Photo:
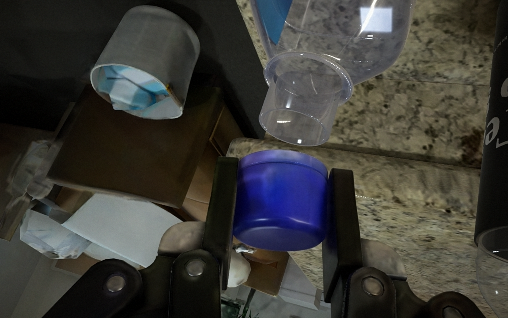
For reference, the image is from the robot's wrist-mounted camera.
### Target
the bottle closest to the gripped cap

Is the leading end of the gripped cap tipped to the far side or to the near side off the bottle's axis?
far side
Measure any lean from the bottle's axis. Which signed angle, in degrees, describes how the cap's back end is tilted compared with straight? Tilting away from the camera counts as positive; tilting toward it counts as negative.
-5°
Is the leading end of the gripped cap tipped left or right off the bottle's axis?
left
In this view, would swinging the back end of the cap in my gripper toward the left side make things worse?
No
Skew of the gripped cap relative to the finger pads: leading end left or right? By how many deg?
0 deg
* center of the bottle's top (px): x=293, y=127
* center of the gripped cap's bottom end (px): x=281, y=171
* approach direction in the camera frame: [0.29, -0.88, 0.38]
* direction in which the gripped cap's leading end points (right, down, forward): [0.08, -0.88, 0.47]
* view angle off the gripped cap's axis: 63 deg
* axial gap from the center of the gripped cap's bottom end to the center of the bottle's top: 16.2 mm
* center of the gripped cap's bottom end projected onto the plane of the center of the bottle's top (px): x=294, y=130
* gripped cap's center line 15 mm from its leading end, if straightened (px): x=268, y=213
